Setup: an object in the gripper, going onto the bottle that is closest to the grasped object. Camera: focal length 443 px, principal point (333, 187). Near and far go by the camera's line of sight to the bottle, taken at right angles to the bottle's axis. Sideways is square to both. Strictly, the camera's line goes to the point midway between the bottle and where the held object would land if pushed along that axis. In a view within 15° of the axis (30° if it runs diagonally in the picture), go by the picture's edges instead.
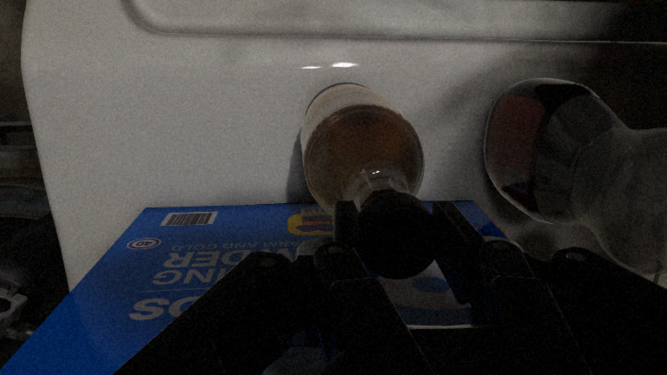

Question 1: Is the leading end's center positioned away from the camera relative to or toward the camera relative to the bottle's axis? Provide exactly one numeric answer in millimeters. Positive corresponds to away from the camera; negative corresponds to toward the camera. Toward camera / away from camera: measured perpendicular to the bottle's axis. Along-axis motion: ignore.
-2

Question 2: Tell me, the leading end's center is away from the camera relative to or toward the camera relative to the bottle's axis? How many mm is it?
2 mm toward

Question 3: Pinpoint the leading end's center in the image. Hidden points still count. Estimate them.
(393, 229)

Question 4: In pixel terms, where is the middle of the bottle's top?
(385, 212)

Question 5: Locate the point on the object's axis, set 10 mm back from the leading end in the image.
(398, 240)

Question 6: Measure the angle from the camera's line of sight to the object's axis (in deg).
26

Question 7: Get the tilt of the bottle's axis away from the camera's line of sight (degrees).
25

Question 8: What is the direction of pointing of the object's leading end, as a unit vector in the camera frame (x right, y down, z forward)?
[-0.05, -0.32, 0.95]

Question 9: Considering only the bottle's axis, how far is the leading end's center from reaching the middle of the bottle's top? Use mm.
21 mm

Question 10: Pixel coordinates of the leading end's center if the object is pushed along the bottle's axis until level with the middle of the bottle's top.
(383, 207)

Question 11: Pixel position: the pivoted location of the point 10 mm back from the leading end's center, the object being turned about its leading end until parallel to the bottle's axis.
(398, 241)
